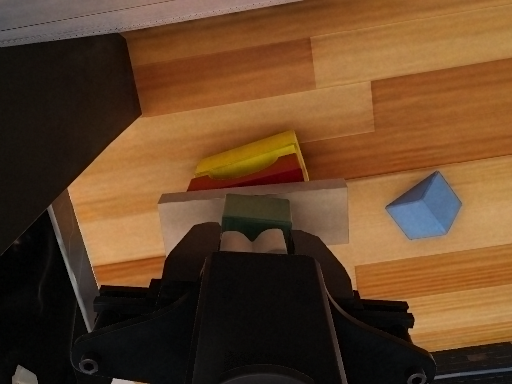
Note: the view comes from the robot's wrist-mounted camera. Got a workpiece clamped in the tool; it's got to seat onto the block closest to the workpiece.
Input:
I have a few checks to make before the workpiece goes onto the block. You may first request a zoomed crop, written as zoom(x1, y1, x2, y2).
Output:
zoom(170, 190, 300, 320)
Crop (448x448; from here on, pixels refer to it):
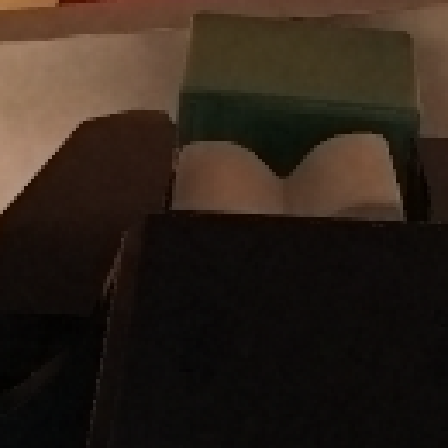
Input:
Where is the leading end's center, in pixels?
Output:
[286, 235]
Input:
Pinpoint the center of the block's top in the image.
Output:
[287, 211]
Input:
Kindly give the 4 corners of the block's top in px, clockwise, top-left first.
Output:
[179, 89], [421, 114], [389, 327], [158, 304]
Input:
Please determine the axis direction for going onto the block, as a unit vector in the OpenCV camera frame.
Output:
[0.00, -0.34, 0.94]
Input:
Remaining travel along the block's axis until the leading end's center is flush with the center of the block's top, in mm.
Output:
6.8 mm
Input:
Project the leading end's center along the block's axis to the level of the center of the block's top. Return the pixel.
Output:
[286, 208]
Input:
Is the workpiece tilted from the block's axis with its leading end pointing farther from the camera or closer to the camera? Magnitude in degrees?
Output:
8° farther
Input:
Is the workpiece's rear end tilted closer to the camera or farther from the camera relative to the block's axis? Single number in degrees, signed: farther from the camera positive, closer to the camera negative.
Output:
-8
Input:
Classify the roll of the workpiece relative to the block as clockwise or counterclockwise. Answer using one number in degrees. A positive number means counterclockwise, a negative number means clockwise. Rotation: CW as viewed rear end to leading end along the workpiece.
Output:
+8
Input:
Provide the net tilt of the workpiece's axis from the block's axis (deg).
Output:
8
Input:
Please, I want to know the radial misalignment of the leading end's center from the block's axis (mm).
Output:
0.4
